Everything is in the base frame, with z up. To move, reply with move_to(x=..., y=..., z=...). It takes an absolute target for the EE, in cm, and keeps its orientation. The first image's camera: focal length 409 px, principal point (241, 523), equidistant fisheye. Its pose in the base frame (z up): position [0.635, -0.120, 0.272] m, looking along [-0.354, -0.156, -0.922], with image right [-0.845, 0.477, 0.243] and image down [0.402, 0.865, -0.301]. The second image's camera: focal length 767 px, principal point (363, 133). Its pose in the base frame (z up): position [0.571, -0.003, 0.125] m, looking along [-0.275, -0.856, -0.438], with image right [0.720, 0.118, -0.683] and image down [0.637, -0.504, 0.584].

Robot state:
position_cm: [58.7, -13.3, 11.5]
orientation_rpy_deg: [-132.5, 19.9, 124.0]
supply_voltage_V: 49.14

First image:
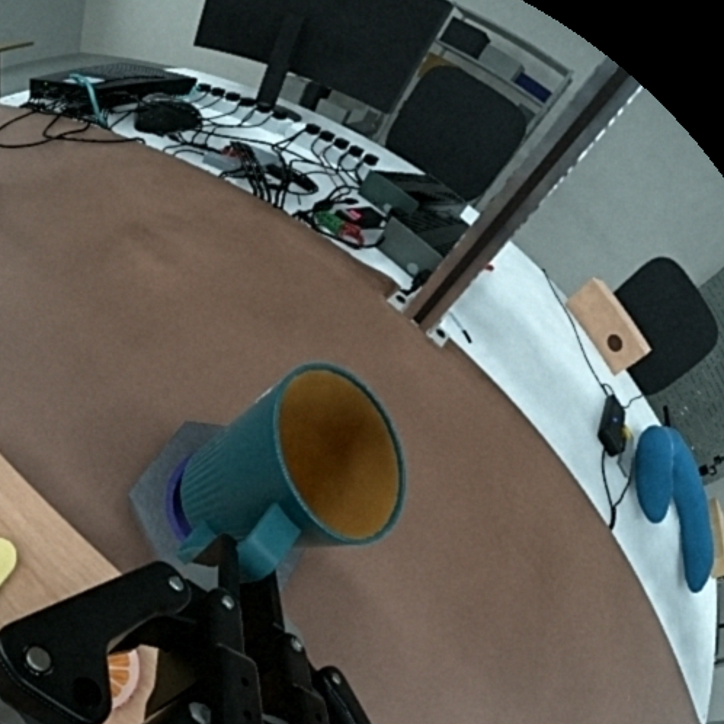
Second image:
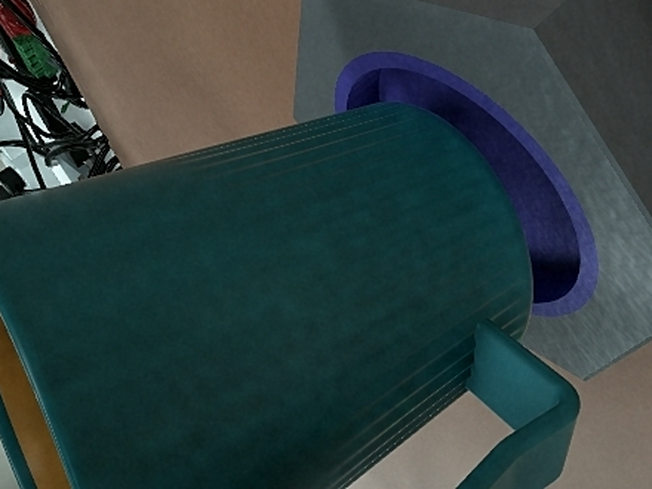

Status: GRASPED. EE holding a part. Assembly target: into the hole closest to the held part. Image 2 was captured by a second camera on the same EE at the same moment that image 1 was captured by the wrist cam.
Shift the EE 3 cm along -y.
move_to(x=58.7, y=-16.3, z=11.5)
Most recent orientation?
[-132.5, 19.9, 124.0]
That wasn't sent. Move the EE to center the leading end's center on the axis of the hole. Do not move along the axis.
move_to(x=58.4, y=-13.3, z=11.5)
